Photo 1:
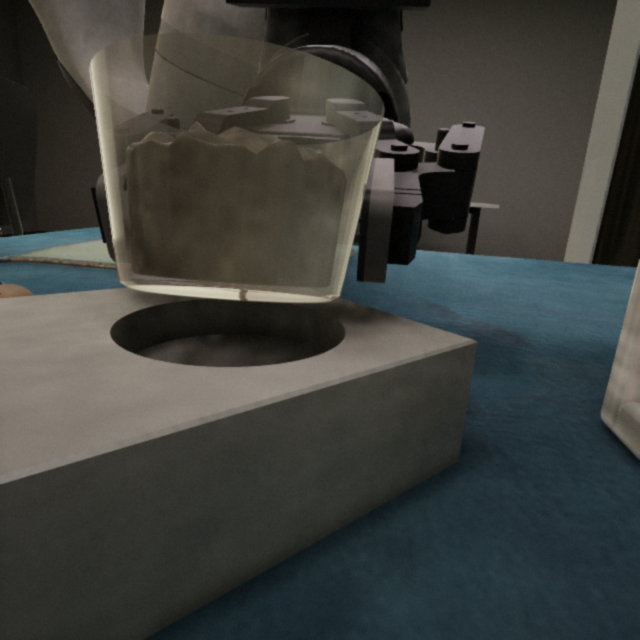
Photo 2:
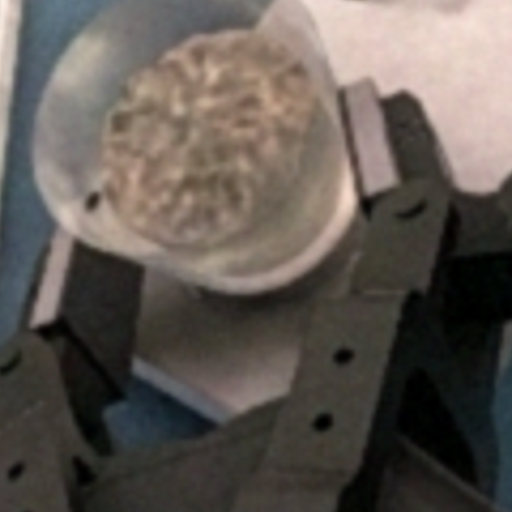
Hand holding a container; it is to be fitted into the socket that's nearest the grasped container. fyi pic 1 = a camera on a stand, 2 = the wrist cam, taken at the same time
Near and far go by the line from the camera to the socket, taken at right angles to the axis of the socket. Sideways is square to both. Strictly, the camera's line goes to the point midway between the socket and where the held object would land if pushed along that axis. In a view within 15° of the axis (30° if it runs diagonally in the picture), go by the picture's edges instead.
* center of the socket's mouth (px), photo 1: (233, 324)
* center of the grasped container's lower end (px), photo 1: (233, 293)
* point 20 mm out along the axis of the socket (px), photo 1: (233, 235)
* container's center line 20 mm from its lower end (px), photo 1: (239, 202)
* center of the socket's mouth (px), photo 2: (271, 203)
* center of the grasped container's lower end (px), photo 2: (256, 186)
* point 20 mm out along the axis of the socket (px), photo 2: (230, 151)
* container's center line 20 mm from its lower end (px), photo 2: (217, 145)
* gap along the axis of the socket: 7.3 mm
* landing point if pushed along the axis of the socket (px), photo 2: (271, 204)
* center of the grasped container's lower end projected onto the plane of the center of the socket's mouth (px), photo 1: (233, 324)
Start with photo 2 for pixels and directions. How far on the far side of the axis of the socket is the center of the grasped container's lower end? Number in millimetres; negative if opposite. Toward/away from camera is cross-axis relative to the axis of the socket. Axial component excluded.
-0.1
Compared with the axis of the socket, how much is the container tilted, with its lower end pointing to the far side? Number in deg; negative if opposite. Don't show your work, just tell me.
9.4
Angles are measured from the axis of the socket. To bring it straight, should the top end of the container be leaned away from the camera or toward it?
Lean it 9.4 degrees away from the camera.
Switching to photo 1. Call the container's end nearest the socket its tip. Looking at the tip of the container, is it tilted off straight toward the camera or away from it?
Toward
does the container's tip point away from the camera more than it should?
no
